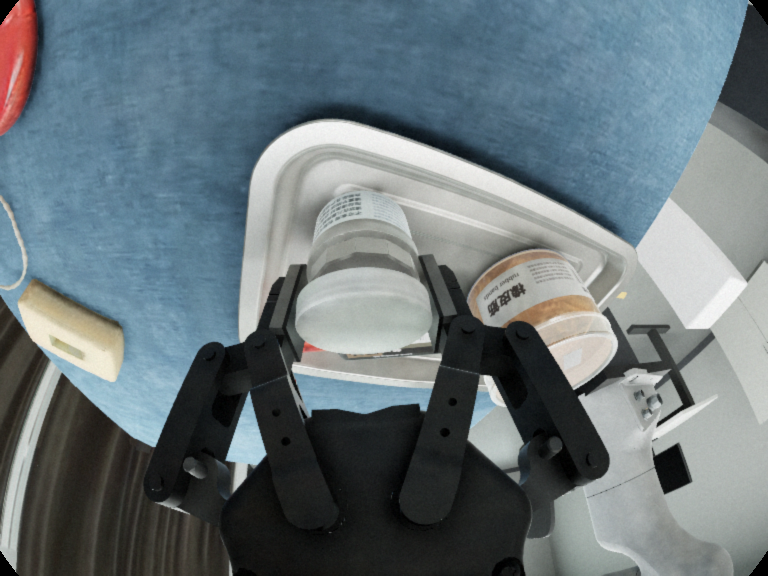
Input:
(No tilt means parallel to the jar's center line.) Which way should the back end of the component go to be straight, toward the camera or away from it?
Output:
Toward the camera, by 11.8°.
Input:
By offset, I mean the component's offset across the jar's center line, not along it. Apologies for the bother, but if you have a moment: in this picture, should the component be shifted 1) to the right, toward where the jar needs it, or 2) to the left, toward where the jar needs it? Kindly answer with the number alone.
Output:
1
